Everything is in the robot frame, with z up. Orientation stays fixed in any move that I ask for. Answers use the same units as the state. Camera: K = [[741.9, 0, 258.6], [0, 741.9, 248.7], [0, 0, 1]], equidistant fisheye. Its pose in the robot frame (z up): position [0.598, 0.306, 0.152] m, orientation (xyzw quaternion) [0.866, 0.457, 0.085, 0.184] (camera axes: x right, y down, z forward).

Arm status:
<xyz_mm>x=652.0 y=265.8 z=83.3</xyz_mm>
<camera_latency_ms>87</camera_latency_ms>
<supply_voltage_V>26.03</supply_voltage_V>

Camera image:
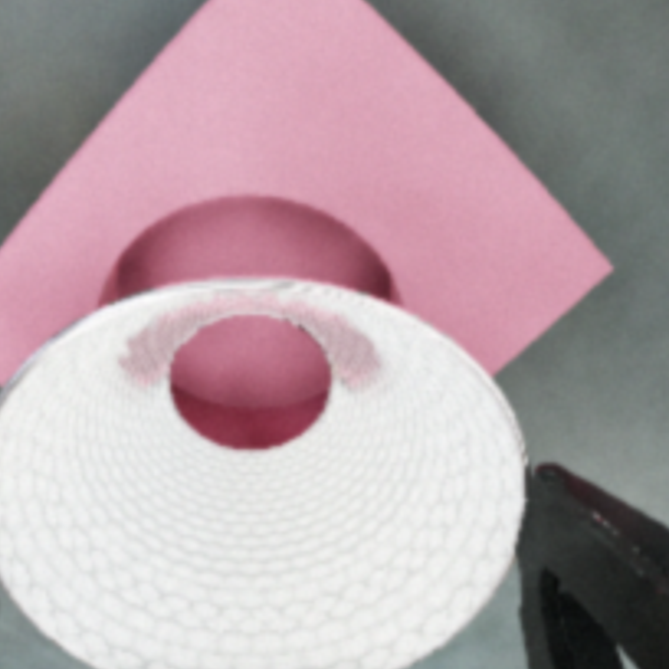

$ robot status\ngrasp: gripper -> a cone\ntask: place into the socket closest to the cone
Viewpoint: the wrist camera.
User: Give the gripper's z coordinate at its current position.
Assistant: 83.3 mm
